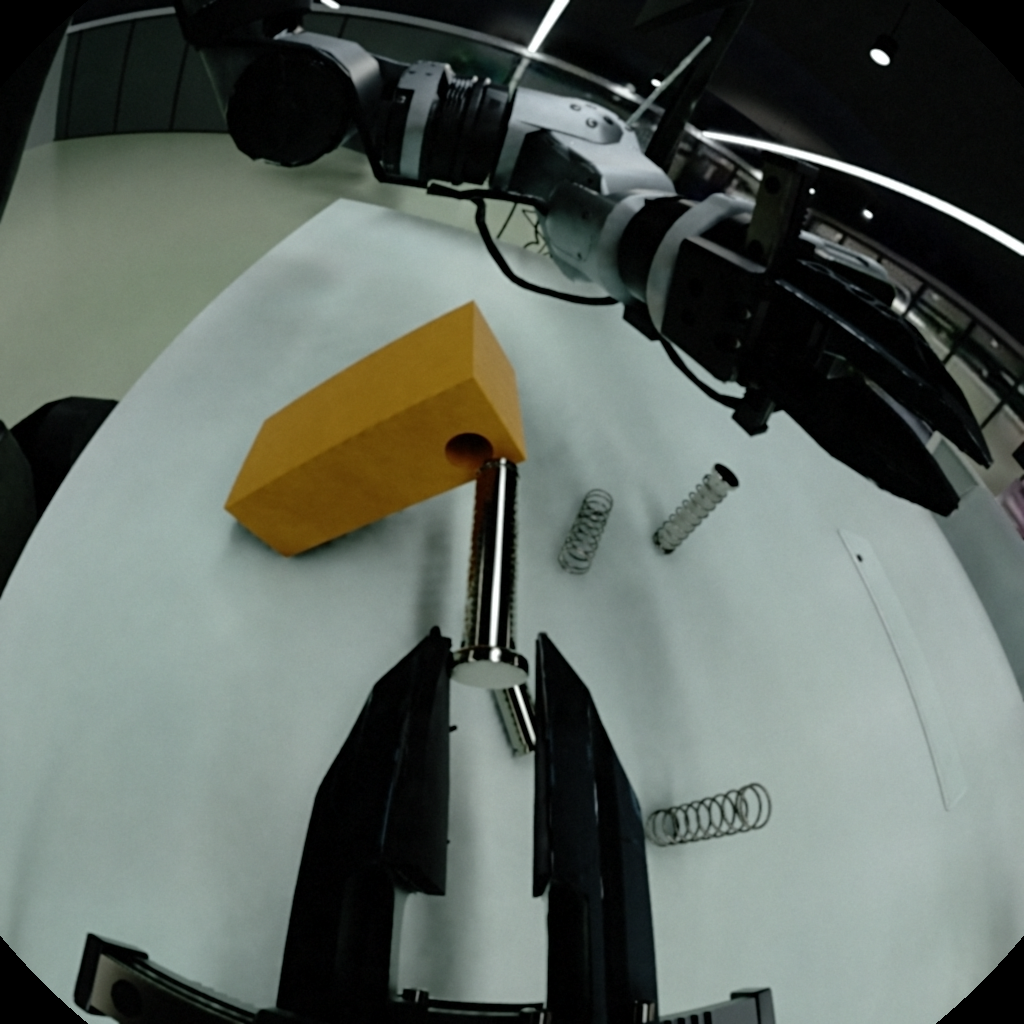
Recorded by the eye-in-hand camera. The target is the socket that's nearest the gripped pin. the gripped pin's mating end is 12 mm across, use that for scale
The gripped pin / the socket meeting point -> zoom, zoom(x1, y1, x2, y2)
zoom(390, 380, 640, 630)
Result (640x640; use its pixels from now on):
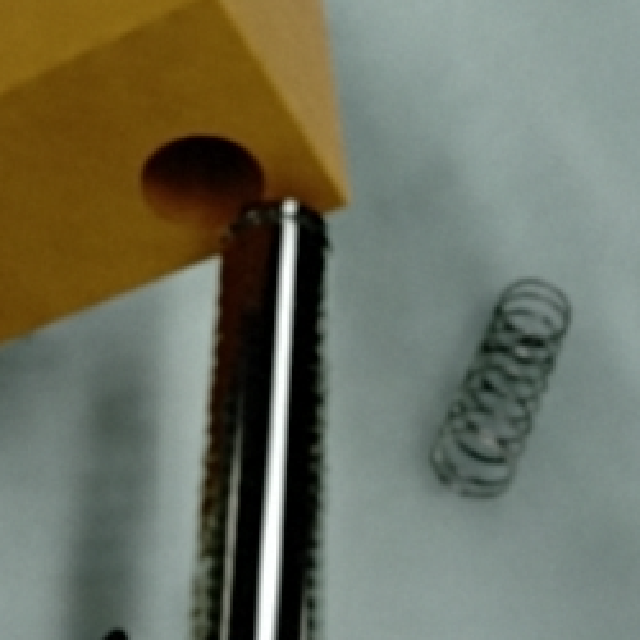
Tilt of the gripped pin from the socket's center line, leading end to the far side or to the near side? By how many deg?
near side, 0.7 degrees
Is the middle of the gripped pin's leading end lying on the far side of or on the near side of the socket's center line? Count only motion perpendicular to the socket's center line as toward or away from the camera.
far side
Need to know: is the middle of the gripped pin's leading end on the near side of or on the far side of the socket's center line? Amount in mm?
far side, 2.7 mm
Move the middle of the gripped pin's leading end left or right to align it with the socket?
left
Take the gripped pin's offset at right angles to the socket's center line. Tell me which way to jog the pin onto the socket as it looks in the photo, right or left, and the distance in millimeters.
Left, 8.0 millimeters
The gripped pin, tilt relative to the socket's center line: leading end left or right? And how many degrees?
right, 4.9 degrees
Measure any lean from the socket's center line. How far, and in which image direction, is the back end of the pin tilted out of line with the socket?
4.9° to the left
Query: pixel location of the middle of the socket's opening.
[202, 184]
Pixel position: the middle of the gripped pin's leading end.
[277, 236]
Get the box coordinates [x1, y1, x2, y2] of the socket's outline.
[139, 135, 264, 230]
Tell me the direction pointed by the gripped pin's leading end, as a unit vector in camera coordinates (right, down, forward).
[0.02, -0.76, 0.65]
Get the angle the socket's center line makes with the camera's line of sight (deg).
41.1 degrees
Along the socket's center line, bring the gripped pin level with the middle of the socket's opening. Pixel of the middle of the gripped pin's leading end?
[275, 200]
